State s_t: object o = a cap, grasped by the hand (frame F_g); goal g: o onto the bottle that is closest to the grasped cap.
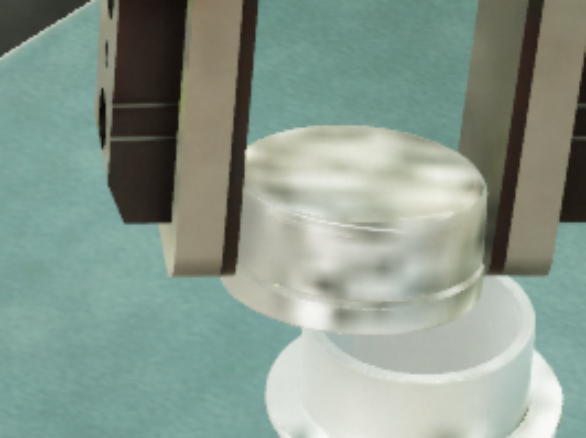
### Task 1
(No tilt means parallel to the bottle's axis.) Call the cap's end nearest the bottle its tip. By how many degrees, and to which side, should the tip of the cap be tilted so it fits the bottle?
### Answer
2° to the right
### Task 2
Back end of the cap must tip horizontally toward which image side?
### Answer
Left
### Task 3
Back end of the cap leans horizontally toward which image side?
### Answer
Right
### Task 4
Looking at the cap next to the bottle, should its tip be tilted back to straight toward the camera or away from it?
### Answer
Its tip should be tilted back away from the camera.
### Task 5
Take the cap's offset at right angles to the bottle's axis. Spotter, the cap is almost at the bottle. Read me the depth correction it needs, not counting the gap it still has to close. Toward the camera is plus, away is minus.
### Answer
-1.3 mm
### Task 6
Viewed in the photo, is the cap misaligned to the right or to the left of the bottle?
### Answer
Left
